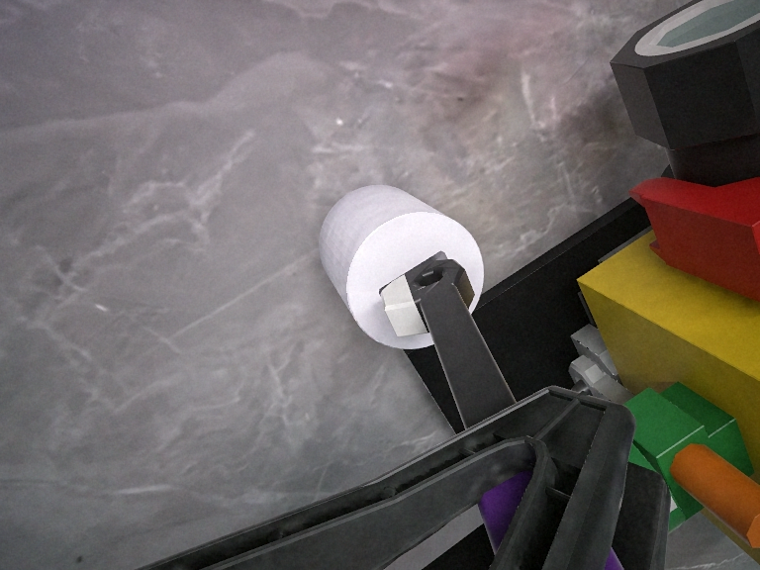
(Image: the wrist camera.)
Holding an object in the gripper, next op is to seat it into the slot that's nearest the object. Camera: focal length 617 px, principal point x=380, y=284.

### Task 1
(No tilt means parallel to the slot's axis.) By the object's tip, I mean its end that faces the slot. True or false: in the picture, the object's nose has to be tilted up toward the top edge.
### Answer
False
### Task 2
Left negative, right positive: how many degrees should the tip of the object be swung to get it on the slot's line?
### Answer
-9°
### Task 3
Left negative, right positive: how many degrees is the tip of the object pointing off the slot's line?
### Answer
9°
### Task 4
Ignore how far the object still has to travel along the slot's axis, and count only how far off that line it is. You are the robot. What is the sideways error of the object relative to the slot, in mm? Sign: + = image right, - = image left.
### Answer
-4.3 mm
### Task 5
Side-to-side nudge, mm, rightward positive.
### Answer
4.3 mm
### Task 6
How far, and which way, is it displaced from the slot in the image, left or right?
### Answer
4.3 mm left
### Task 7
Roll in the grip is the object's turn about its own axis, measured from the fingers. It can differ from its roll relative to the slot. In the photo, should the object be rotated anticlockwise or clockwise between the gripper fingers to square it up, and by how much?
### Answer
It should be rotated 6° anticlockwise between the fingers.
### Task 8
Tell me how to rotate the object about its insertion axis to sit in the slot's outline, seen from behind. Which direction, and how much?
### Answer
Counterclockwise, 5 degrees
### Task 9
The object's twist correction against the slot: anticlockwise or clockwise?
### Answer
The twist correction is anticlockwise.
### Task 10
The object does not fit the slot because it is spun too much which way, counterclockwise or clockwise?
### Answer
clockwise
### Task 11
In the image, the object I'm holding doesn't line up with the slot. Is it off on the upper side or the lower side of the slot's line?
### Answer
upper
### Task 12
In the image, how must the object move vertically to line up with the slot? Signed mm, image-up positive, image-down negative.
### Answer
-6.4 mm
